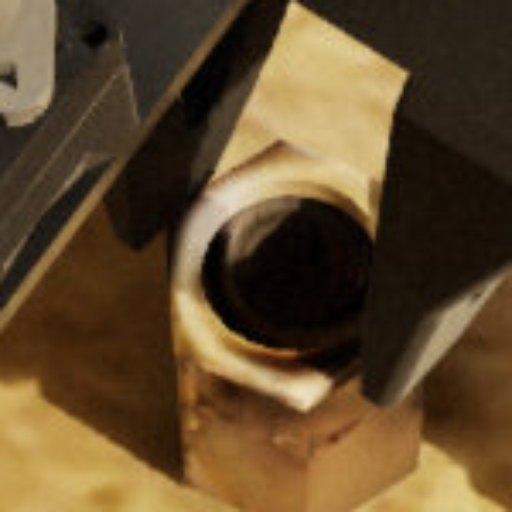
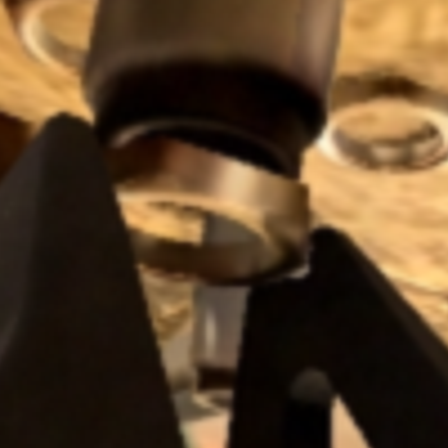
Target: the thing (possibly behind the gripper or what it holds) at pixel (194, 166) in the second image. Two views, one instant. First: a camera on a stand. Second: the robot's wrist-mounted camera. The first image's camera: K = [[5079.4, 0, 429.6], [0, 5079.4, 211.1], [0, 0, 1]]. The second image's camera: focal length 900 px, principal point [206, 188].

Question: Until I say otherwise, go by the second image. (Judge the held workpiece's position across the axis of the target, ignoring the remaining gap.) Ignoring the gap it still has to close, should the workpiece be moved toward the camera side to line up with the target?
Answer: Yes
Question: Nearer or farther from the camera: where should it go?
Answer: nearer
